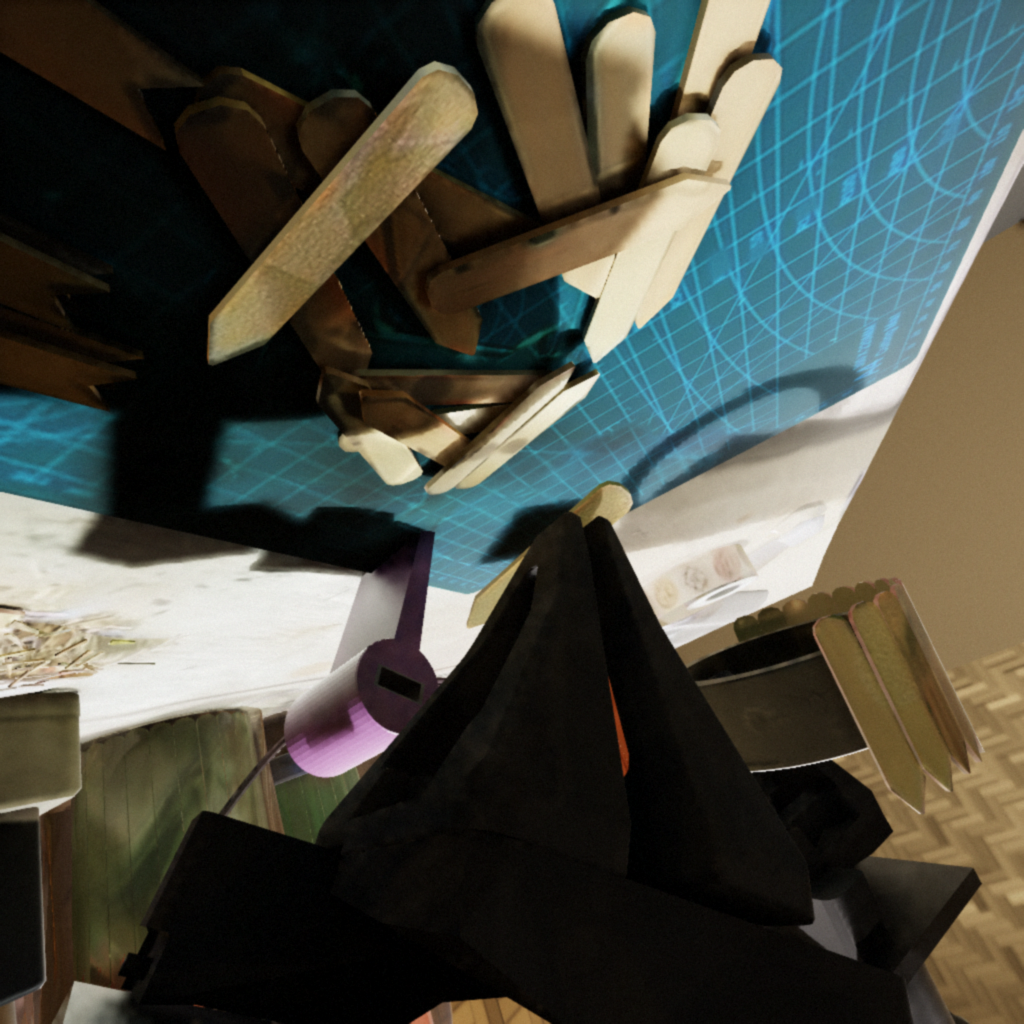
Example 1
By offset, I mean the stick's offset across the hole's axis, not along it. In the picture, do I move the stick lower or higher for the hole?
Move it lower in the picture.

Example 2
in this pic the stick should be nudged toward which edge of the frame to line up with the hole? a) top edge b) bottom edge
b

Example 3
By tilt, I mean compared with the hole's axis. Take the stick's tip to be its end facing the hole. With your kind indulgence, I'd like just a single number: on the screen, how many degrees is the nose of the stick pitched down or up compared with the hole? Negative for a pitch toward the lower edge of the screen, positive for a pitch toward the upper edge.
-7°

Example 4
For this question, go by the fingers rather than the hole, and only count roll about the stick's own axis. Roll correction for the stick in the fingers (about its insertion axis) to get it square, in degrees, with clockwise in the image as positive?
5°

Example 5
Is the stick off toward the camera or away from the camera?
away from the camera

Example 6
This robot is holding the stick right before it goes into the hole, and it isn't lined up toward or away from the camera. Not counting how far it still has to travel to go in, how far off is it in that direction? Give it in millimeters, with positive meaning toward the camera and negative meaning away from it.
-3.5 mm

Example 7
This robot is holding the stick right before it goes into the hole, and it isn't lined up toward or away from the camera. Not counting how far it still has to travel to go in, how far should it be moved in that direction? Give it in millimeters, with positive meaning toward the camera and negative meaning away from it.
+3.5 mm

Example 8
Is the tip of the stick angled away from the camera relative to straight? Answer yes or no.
no
